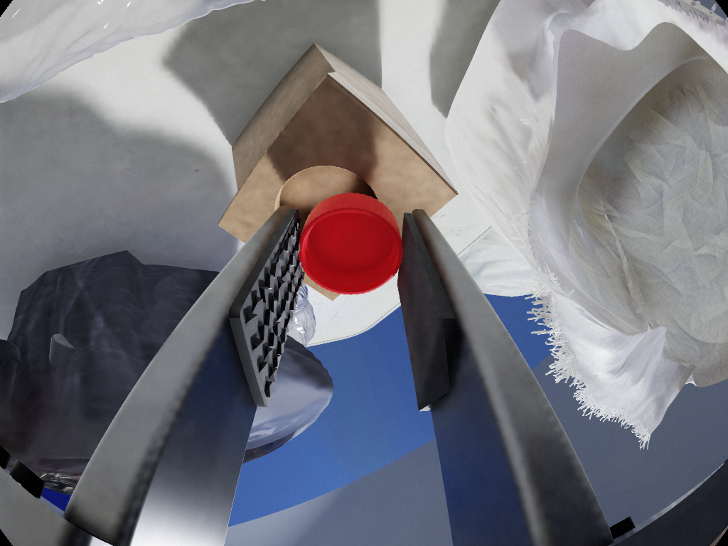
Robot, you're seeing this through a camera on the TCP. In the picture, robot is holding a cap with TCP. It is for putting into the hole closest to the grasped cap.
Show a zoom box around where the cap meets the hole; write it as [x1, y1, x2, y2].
[230, 70, 510, 350]
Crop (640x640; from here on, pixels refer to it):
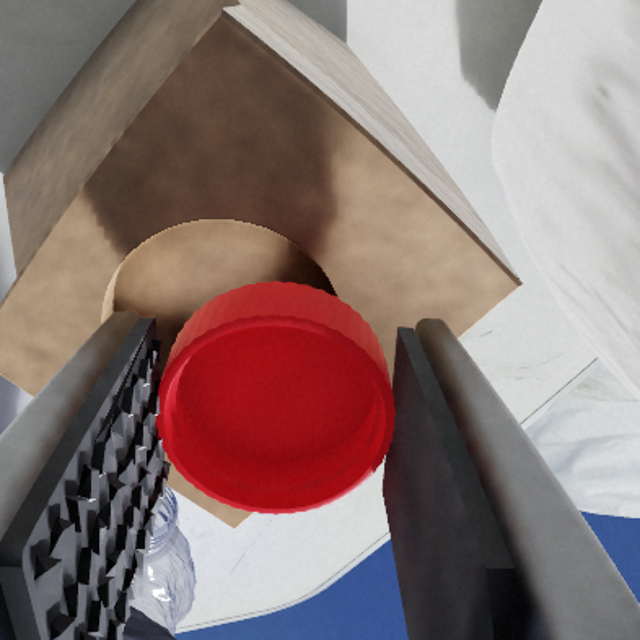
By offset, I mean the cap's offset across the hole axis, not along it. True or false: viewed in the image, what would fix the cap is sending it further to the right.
False
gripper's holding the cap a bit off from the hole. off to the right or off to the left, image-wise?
to the right
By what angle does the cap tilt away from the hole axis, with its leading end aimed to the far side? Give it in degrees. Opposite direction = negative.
+1
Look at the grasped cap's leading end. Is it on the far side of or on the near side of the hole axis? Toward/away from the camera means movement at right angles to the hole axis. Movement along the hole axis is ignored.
far side
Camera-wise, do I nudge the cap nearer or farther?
nearer
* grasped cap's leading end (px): (277, 378)
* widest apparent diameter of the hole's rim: 244 px
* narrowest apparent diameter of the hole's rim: 214 px
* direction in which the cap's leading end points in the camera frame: [0.00, -0.61, 0.79]
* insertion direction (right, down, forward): [0.02, -0.62, 0.78]
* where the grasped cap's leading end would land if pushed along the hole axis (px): (280, 354)
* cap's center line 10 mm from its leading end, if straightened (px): (273, 419)
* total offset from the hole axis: 9.1 mm
